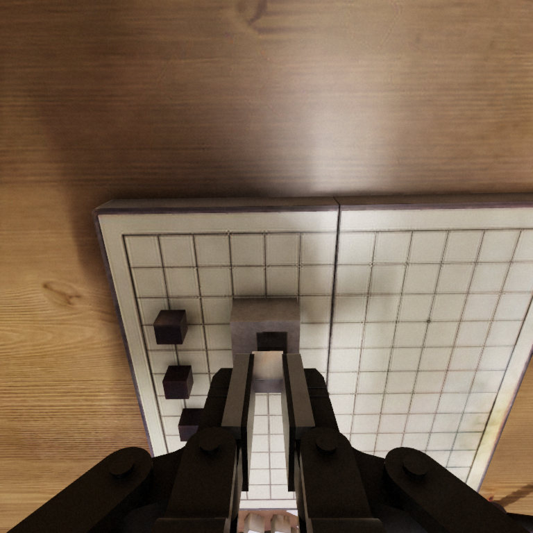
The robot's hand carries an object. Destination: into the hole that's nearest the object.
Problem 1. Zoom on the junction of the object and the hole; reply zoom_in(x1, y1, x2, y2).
zoom_in(220, 310, 320, 410)
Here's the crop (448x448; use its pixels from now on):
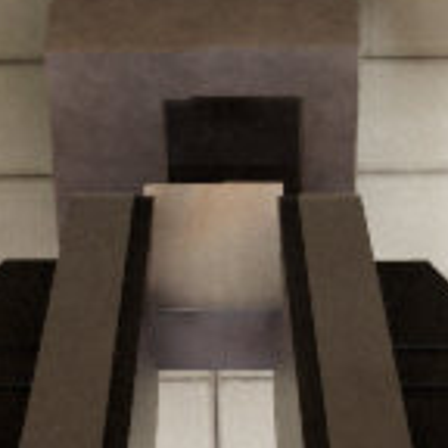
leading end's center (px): (215, 216)
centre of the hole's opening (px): (232, 154)
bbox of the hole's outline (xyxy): [160, 96, 303, 210]
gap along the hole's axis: 7.7 mm
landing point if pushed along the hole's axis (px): (215, 158)
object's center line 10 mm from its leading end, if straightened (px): (215, 304)
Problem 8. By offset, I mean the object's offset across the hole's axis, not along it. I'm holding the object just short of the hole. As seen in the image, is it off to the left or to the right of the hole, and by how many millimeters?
To the left, 1.5 mm
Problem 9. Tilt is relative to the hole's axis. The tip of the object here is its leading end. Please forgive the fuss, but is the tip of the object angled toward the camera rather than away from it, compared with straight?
Yes
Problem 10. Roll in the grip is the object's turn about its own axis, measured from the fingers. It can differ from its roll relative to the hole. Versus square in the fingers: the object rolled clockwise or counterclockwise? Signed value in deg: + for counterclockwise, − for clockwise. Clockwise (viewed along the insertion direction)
2
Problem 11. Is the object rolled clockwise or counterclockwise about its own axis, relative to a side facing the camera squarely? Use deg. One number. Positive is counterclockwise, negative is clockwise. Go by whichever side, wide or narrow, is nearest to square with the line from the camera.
2
